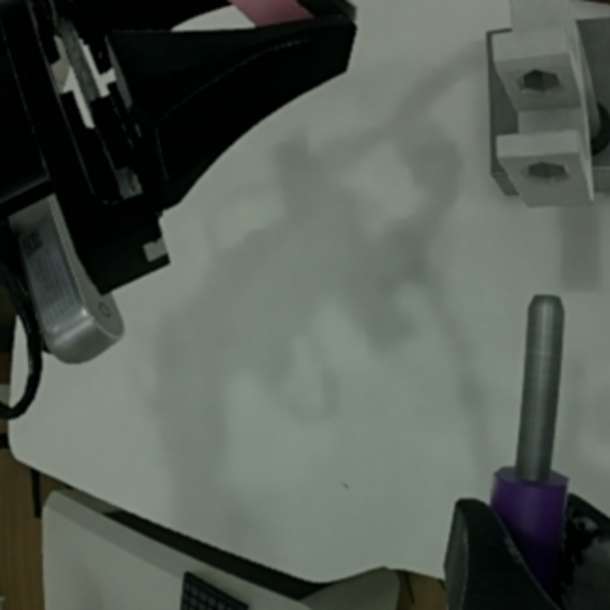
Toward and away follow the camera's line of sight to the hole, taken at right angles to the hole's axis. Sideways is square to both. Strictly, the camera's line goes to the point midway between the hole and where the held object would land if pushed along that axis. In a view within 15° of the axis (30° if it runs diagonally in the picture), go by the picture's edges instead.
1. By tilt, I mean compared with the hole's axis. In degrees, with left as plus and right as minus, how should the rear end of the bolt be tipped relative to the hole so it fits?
-2°
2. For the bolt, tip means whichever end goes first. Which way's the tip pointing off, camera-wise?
Toward the camera.
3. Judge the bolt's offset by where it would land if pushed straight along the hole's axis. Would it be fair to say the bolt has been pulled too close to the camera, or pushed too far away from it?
pulled
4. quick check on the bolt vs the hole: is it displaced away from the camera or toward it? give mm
toward the camera, 5.5 mm
